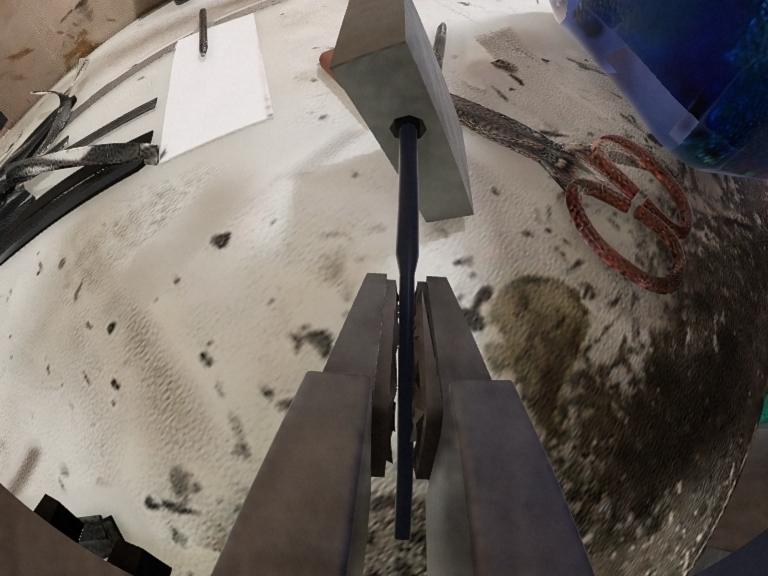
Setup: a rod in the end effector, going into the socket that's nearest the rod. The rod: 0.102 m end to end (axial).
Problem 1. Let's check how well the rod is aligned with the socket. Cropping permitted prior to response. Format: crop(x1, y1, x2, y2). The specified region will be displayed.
crop(340, 90, 470, 220)
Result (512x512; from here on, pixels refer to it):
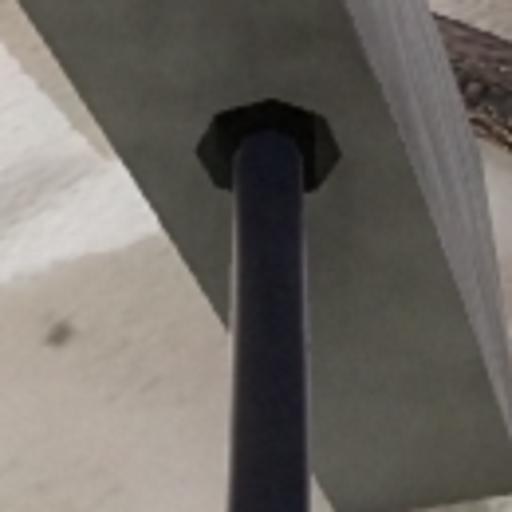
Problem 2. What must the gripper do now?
Tilt the rod's back end 7 degrees away from the viewer, pivoting on its leading end. Then guide it straight in.
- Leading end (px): (268, 157)
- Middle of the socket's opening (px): (268, 152)
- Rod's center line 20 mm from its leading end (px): (269, 327)
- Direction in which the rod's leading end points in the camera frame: [0.04, -0.88, 0.48]
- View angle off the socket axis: 42 degrees
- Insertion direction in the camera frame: [0.03, -0.93, 0.36]
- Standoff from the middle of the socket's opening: 2.4 mm
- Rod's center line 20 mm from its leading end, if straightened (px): (271, 353)
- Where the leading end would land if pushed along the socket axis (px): (267, 136)
